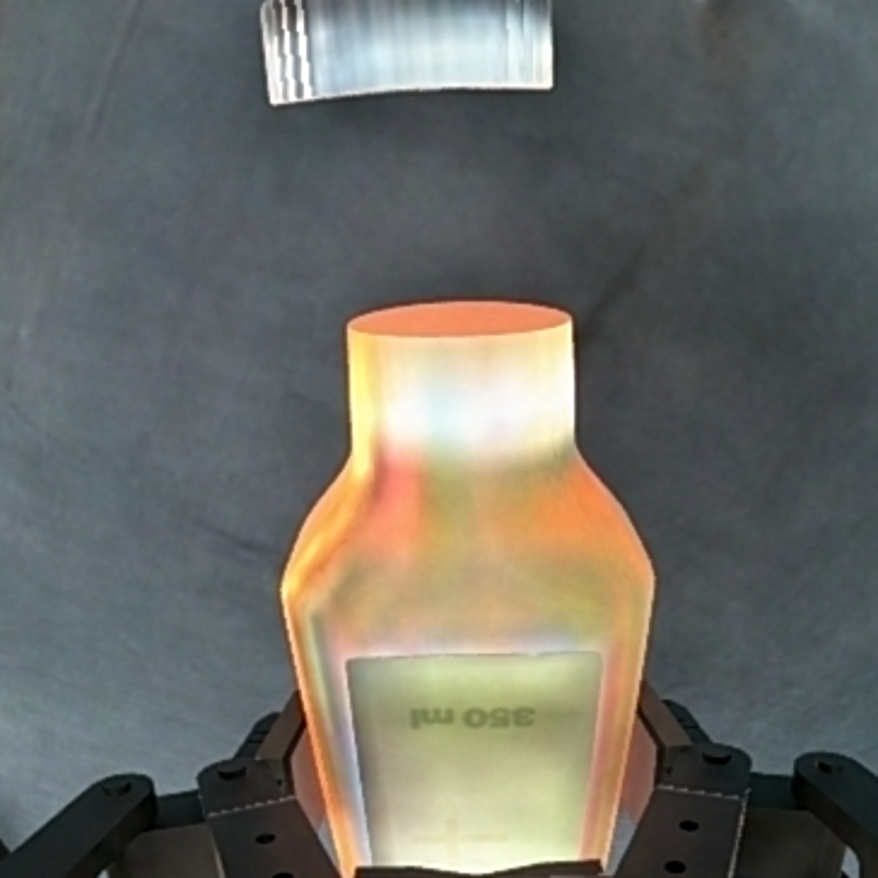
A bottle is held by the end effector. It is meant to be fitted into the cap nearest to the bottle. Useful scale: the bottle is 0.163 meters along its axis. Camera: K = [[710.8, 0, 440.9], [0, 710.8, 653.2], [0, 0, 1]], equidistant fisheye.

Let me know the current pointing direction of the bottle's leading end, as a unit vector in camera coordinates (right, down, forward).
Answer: [-0.04, -0.81, -0.59]

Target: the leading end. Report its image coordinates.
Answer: (459, 316)

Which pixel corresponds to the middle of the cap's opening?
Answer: (410, 89)

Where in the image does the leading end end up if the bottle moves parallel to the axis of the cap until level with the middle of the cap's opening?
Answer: (449, 87)

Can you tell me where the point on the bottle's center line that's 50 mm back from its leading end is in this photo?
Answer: (468, 599)

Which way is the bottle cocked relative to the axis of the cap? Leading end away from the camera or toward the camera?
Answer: away

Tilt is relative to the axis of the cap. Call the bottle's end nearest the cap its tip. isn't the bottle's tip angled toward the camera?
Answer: no

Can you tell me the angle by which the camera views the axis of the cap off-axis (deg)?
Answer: 89 deg

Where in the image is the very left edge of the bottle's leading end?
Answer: (348, 323)

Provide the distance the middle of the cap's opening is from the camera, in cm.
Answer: 11.4 cm

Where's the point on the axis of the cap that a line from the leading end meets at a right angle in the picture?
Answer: (423, 299)
